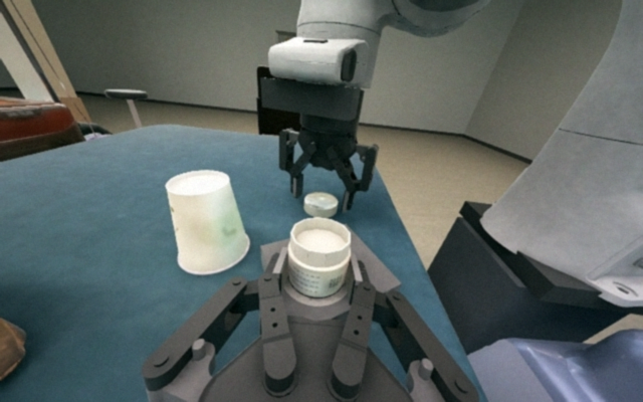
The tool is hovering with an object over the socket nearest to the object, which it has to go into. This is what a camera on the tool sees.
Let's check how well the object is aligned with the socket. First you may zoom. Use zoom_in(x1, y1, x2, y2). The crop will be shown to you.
zoom_in(260, 220, 380, 340)
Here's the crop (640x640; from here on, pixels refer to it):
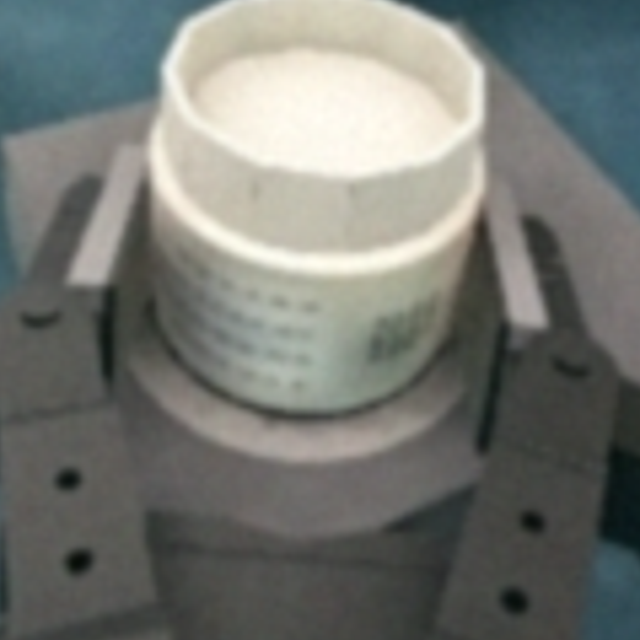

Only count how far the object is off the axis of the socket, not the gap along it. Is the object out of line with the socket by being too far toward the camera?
Yes

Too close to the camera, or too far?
Too close.

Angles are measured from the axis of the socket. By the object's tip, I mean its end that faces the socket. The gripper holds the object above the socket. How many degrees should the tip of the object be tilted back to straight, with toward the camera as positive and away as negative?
-5.7°

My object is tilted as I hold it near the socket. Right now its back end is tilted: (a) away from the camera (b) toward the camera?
a

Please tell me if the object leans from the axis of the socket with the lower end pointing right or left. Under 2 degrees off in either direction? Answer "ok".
ok
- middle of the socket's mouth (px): [302, 272]
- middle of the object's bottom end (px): [302, 289]
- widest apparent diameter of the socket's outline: 314 px
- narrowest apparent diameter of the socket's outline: 260 px
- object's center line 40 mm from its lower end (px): [324, 91]
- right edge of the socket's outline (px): [457, 293]
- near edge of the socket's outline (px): [283, 418]
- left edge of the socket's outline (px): [148, 251]
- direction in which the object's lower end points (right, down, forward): [-0.09, 0.90, 0.43]
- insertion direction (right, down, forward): [-0.10, 0.85, 0.52]
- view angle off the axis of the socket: 39.1 degrees
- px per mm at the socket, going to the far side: 4.8
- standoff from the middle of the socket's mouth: 2.9 mm
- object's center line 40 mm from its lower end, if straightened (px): [325, 109]
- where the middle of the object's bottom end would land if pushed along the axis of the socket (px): [301, 300]
